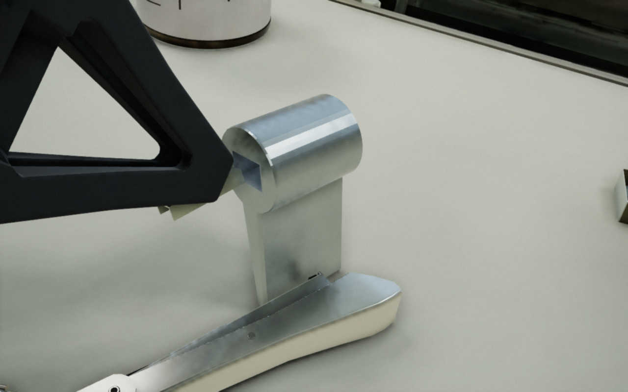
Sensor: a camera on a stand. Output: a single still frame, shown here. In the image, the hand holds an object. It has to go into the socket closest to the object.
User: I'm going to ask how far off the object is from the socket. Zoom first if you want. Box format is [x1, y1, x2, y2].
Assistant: [150, 130, 310, 290]
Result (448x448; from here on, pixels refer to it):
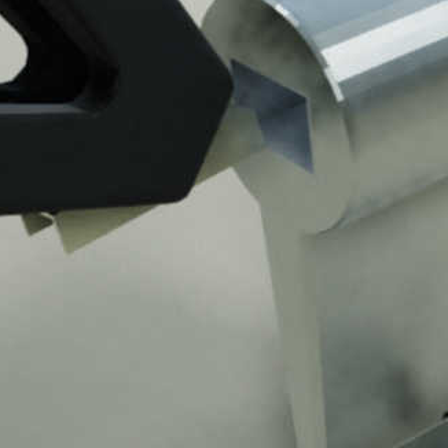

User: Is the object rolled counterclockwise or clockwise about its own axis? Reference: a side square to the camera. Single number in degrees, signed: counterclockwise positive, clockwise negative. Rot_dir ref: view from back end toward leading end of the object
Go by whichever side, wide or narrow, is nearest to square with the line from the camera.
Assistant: -23.4

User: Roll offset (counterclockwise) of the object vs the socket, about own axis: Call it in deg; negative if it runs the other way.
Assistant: 10.7

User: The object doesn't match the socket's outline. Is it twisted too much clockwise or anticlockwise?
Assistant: anticlockwise

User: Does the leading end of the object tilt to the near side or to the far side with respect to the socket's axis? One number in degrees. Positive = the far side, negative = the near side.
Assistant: -2.4

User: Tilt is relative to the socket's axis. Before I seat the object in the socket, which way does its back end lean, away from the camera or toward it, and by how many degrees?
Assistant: Away from the camera, by 2.4 degrees.

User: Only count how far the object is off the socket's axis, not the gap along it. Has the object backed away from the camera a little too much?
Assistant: Yes

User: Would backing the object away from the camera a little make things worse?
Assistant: Yes

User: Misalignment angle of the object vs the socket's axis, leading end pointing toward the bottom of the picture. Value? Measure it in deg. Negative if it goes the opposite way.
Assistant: -4.6

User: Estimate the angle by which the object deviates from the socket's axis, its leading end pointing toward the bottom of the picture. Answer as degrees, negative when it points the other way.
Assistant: -4.6
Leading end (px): (237, 121)
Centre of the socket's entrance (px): (271, 115)
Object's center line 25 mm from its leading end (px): (39, 226)
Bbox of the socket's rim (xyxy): [230, 57, 313, 173]
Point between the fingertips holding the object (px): (180, 130)
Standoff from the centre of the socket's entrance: 1.8 mm
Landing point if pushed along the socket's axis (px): (250, 116)
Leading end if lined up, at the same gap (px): (257, 120)
